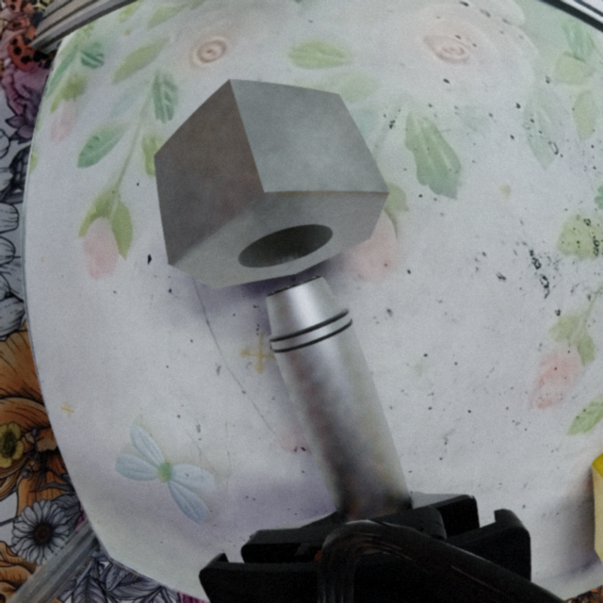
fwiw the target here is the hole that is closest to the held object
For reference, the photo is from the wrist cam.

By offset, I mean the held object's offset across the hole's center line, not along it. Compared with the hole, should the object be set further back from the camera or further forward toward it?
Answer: Further forward
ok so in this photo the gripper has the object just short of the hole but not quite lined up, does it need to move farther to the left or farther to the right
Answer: farther to the right
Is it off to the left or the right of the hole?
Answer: left
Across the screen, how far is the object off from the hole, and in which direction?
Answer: 1.5 mm to the left
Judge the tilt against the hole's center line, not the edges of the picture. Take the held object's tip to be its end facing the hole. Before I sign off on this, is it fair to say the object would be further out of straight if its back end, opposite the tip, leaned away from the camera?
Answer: Yes
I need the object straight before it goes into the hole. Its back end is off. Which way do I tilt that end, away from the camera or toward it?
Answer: Toward the camera.
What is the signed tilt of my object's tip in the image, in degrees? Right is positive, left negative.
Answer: -3°
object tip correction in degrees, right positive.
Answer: 3
